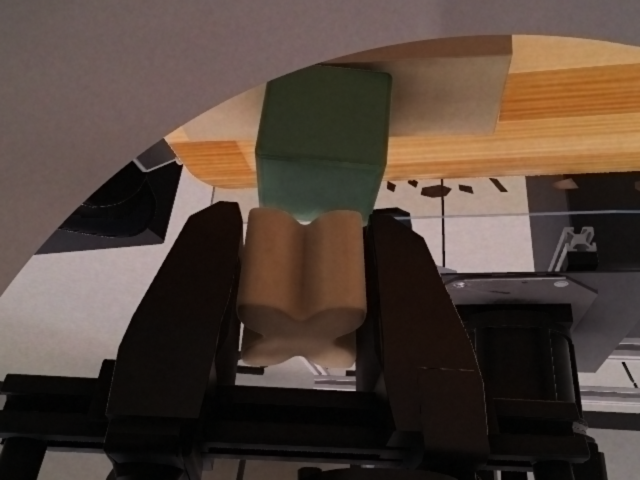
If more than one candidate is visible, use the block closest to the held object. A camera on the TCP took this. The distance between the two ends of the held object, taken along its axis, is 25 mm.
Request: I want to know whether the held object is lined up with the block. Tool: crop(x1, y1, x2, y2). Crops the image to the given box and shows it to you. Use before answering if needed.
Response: crop(100, 40, 450, 390)
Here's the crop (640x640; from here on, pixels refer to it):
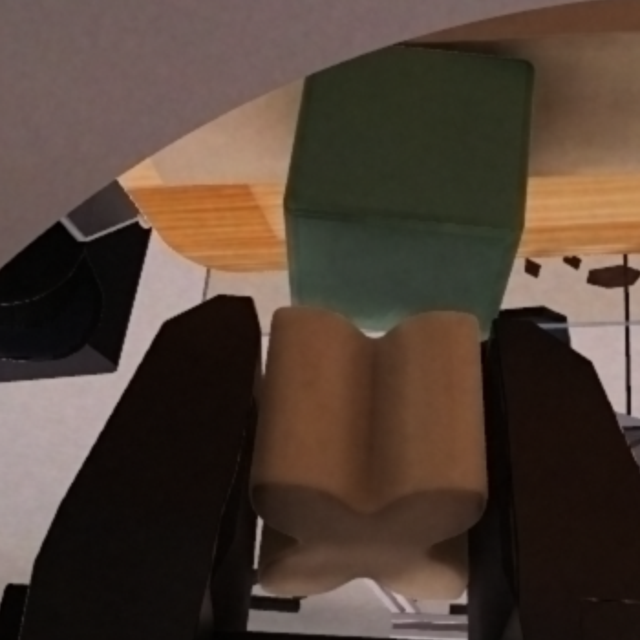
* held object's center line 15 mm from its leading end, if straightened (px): (359, 485)
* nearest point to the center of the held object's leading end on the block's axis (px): (385, 374)
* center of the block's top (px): (395, 285)
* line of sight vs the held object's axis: 50 deg

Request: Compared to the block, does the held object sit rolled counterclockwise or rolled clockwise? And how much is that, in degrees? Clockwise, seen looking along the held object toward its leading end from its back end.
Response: counterclockwise, 1 deg

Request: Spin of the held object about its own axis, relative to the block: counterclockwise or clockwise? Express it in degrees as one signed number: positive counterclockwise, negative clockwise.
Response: 1
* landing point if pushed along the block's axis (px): (383, 283)
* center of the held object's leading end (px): (372, 372)

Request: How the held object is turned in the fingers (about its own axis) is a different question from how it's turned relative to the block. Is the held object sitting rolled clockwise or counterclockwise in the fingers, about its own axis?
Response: counterclockwise

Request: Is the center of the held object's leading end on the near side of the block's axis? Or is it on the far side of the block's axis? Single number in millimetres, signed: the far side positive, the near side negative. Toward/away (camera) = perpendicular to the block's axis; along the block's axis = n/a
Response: -0.2

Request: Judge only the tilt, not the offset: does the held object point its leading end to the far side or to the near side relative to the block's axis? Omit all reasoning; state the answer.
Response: far side

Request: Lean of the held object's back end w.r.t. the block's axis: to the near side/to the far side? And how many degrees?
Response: near side, 14 deg
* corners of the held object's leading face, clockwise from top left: (270, 297), (481, 308), (459, 436), (278, 427)
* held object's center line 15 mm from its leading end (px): (368, 471)
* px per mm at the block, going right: 7.6
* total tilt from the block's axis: 14 deg
